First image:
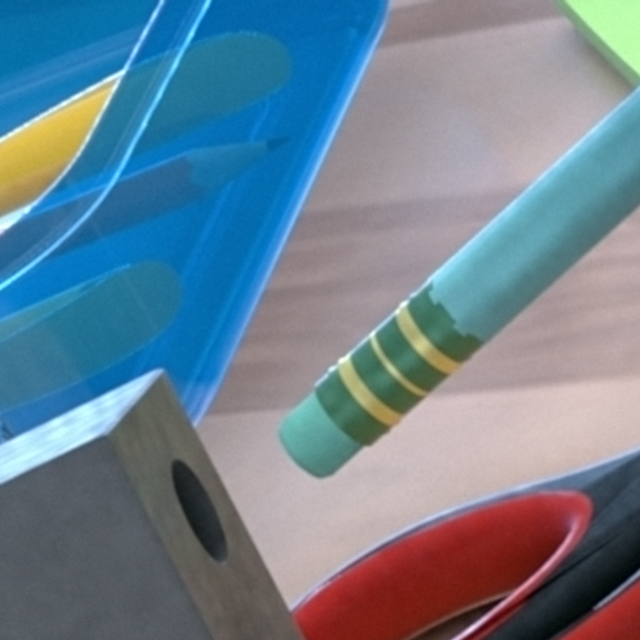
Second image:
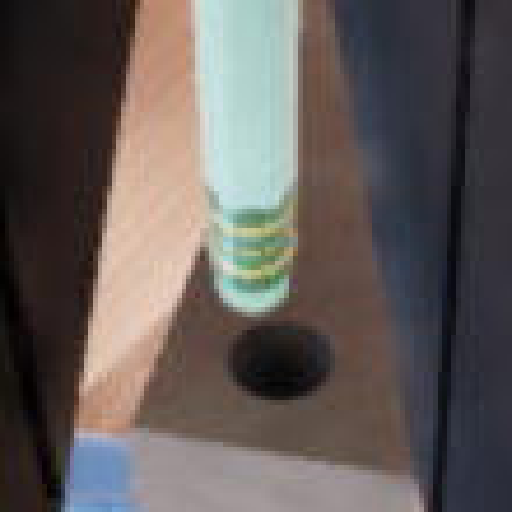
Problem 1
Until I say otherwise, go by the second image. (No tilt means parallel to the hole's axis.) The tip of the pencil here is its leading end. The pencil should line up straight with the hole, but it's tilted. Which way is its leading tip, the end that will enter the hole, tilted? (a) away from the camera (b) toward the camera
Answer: a
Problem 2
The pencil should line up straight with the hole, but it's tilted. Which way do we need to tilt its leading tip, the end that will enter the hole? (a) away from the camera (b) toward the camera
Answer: b
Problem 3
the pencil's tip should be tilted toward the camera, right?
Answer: yes
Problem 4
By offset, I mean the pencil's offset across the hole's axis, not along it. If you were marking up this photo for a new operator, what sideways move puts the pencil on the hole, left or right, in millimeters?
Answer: Right, 2 mm
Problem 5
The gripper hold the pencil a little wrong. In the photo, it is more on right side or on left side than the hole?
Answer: Left side
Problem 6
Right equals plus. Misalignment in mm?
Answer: -2 mm
